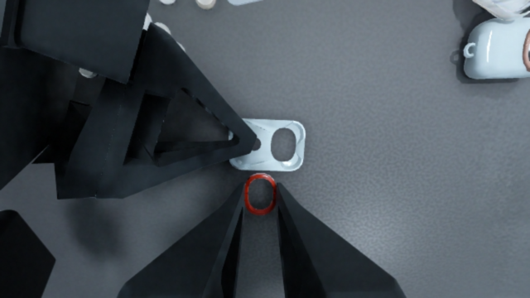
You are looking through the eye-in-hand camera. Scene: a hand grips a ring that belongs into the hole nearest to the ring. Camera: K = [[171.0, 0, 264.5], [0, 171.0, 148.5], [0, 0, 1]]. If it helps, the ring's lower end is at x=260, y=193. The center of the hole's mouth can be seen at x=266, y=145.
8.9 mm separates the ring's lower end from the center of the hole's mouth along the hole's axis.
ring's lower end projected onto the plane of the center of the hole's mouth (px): x=260, y=187
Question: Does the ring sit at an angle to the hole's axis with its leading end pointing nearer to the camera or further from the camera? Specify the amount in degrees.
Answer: Hard to tell from this view: somewhere between 12 degrees nearer and 18 degrees further. I'd look again from closer, or from another side.
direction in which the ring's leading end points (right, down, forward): [-0.04, -0.15, 0.99]
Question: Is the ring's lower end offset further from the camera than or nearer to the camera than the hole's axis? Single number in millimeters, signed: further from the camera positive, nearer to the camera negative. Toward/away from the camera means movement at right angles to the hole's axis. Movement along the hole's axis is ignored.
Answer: +31
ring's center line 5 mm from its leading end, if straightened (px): x=260, y=196
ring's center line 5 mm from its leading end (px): x=260, y=196
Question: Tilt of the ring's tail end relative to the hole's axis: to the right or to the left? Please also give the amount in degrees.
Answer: Hard to tell from this view: somewhere between 17 degrees left and 13 degrees right. A closer look or another angle would help.
